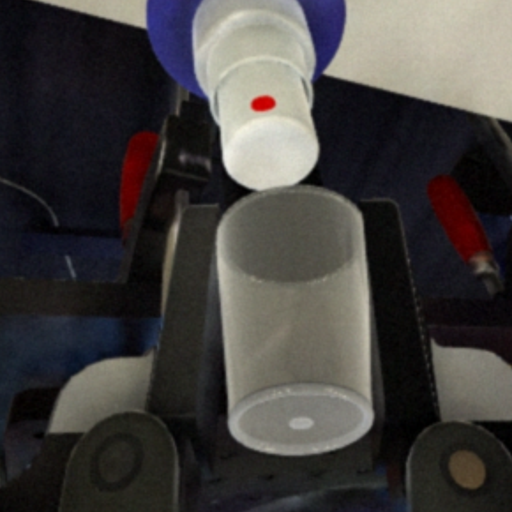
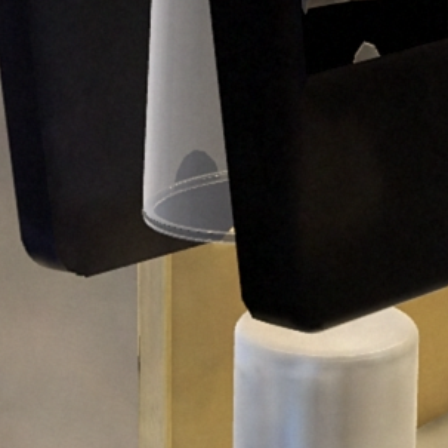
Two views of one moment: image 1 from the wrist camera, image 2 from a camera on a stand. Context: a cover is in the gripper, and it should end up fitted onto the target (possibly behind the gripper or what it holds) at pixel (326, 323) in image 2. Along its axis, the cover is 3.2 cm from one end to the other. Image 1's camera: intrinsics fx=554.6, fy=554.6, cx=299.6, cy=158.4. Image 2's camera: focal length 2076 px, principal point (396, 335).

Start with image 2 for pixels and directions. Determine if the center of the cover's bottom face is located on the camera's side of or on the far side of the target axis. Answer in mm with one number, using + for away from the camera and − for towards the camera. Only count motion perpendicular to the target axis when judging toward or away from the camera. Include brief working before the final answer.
Image 2: leading end at (286, 206), target at (326, 323)
Image 1: leading end at (291, 238), target at (271, 157)
Let g be the gap along the axis, d the offset away from image 2's camera, and s the offset to the right in image 2
s ≈ -4.0 mm
In image 2 it looks 10.4 mm out along the axis: 0.93 g + 0.37 d = 10.4
In image 1 it looks 14.3 mm out along the axis: 0.65 g - 0.57 d - 0.5 s = 14.3
Solving: g = 13.6 mm, d = -6.1 mm
Answer: -6.1
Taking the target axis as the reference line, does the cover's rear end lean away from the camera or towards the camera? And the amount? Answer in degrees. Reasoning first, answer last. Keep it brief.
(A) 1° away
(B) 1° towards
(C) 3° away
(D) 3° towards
If it were straight, the cover would be seen about 72° from end-on
It's seen about 75° from end-on
Its rear end leans 75 - 72 = 3° away from the camera, so its leading end points towards the camera
Answer: C
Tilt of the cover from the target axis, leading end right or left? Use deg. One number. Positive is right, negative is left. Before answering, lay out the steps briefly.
Leading end at (286, 206)
10 mm back along its center line: (279, 97)
If it were straight, that would be at (288, 98)
The difference has a component of 9.0 px left
At about 11.3 px/mm, that's 9.0 / 11.3 = 0.8 mm
Its rear end leans asin(0.8 / 10) = 5° that way, so its leading end points right
Answer: 5
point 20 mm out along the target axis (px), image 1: (286, 240)
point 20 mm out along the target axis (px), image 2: (332, 120)
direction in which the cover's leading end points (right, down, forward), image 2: [0.04, 0.95, 0.31]
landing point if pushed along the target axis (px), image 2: (284, 346)
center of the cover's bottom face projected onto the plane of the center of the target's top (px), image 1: (282, 185)
